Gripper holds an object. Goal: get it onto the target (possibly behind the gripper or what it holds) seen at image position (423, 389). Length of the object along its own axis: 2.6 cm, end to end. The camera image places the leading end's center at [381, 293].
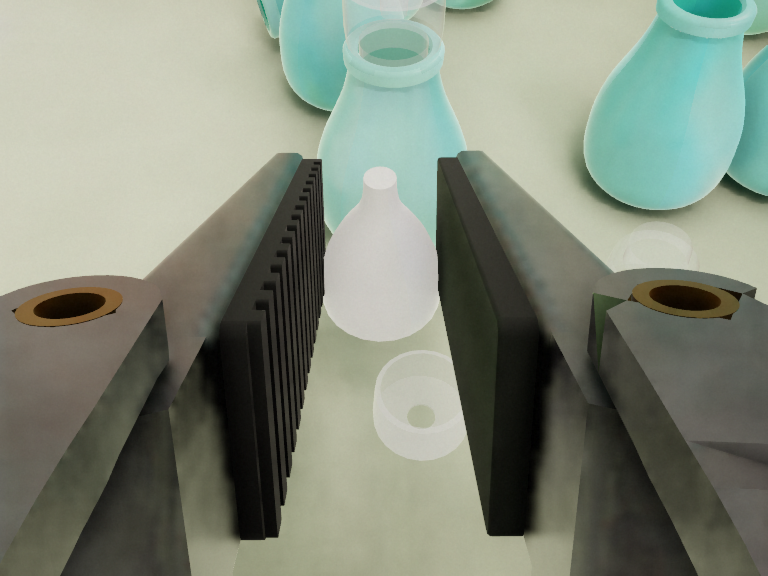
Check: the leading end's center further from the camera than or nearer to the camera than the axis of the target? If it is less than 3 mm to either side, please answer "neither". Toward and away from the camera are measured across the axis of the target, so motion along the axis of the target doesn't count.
neither
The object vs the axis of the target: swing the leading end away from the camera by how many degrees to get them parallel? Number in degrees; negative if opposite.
-1
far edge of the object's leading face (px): [383, 249]
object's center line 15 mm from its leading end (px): [380, 232]
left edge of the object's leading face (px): [322, 291]
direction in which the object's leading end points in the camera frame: [0.00, 0.62, 0.78]
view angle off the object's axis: 38°
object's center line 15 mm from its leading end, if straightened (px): [380, 231]
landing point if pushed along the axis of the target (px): [381, 385]
